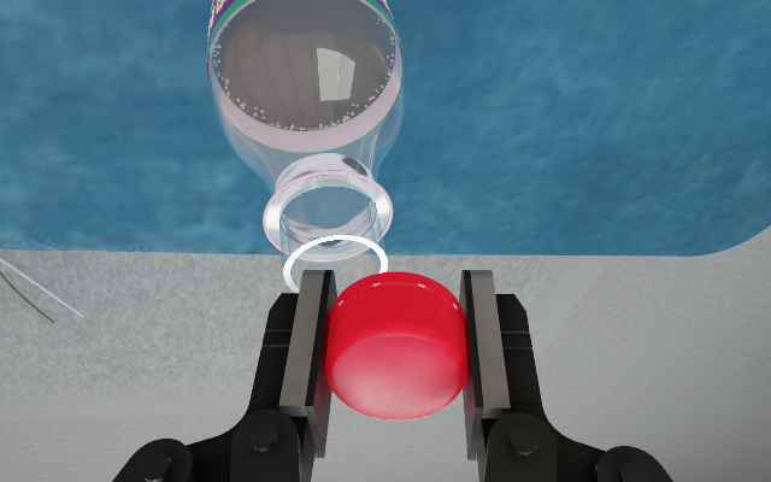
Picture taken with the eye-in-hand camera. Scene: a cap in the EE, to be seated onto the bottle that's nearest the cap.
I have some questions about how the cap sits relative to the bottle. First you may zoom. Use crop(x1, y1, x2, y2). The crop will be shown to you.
crop(230, 110, 570, 450)
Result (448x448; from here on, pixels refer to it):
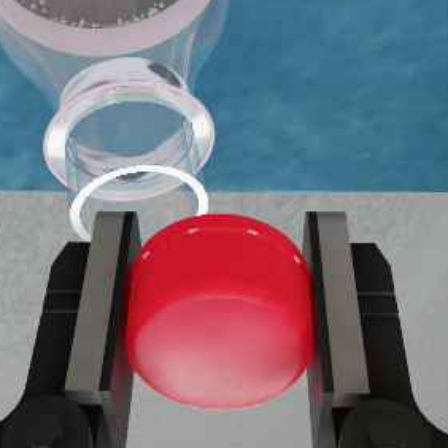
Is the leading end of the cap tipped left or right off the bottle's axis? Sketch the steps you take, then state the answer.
Leading end at (219, 280)
10 mm back along its center line: (219, 323)
If it were straight, that would be at (230, 330)
The difference has a component of 9.6 px left
At about 6.06 px/mm, that's 9.6 / 6.06 = 1.6 mm
Its tail end leans asin(1.6 / 10) = 9° that way, so its leading end points right
Answer: Right
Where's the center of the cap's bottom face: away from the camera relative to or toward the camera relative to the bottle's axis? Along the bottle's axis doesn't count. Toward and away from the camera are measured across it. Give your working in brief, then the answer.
Leading end at (219, 280), bottle at (140, 211)
Gap along the axis ≈ 14.4 mm
Pushed straight on, it lands at (206, 216)
Its miss has a component of 16.1 px away from the camera
Scale that way ≈ 3.4 px/mm
Offset = 16.1 / 3.4 = 4.7 mm
Answer: Away
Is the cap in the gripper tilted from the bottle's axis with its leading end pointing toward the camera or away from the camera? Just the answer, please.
Away
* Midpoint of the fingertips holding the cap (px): (220, 270)
